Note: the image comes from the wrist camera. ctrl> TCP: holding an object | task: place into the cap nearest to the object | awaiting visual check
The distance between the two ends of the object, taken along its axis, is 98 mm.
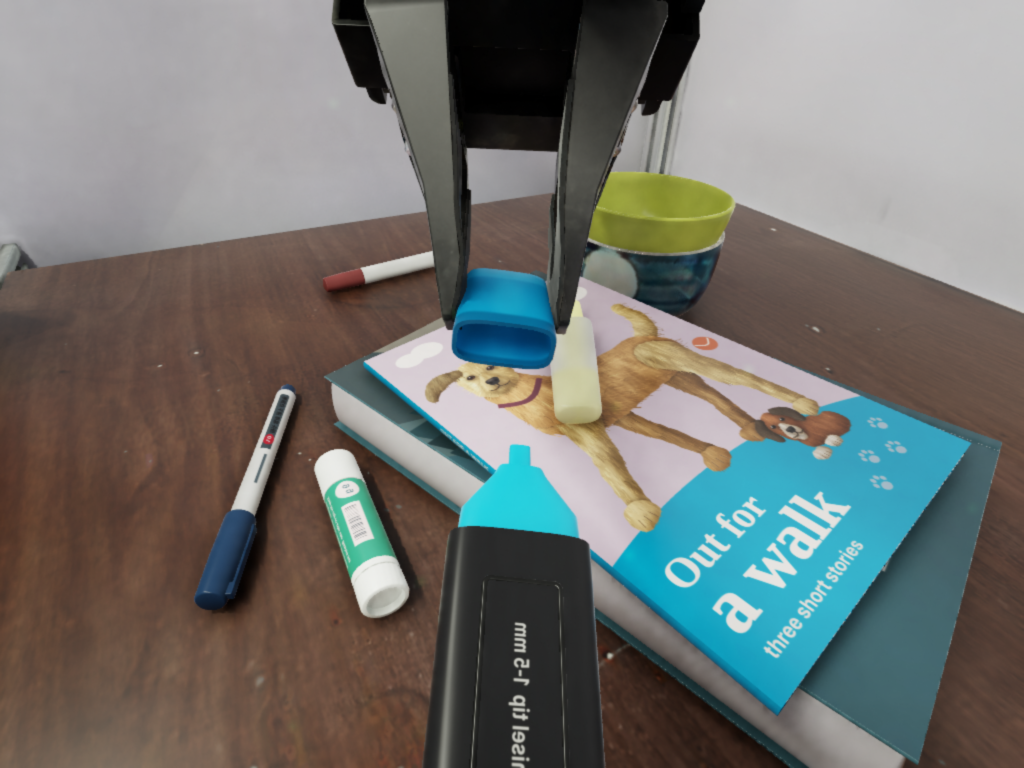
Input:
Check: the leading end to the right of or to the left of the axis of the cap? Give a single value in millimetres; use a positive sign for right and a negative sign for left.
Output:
4
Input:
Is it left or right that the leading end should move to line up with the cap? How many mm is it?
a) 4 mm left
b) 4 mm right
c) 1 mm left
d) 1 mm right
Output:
a
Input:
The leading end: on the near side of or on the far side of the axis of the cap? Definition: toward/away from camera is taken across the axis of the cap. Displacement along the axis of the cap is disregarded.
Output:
Far side
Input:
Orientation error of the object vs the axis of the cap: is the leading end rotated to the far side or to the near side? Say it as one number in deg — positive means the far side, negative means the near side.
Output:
-8.1
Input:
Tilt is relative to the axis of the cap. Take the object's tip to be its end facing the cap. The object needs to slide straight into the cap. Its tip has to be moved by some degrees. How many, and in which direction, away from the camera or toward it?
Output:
8.1 degrees, away from the camera.
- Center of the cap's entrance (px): (503, 345)
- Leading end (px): (519, 445)
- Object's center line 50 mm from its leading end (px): (514, 687)
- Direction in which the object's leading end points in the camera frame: [0.03, -0.70, 0.71]
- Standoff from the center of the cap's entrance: 29 mm
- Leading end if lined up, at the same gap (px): (501, 418)
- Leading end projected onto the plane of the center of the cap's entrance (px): (519, 369)
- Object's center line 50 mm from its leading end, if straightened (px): (521, 669)
